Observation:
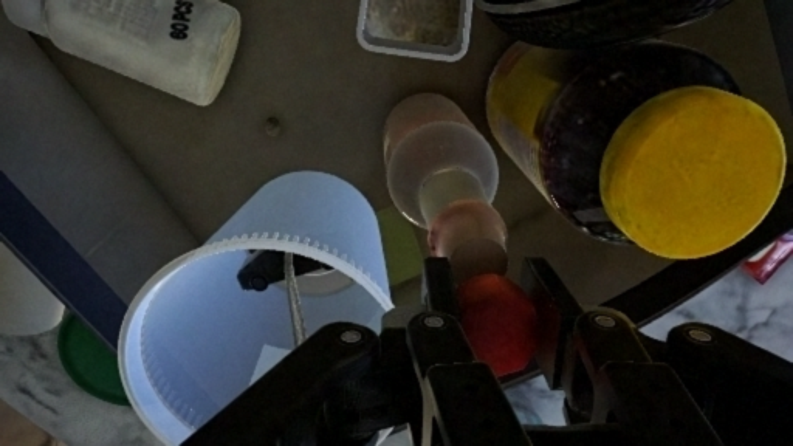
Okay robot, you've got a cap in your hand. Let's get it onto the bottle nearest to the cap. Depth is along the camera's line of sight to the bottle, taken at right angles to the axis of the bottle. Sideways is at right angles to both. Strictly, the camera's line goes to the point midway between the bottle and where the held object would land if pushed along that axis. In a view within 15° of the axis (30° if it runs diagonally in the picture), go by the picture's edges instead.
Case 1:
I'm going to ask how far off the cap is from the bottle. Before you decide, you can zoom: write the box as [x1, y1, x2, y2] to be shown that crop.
[390, 170, 580, 360]
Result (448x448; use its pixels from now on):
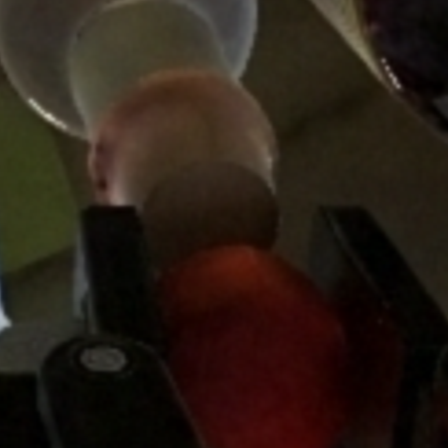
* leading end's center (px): (227, 338)
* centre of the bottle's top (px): (209, 225)
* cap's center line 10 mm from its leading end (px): (244, 377)
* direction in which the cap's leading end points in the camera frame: [-0.03, -0.29, 0.96]
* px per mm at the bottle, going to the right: 8.0
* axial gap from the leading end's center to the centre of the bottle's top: 10.4 mm
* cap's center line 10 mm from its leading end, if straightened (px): (244, 384)
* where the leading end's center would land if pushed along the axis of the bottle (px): (212, 296)

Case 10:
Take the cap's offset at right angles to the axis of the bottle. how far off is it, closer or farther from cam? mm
farther, 9.9 mm

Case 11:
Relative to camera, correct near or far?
Near
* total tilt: 5 degrees
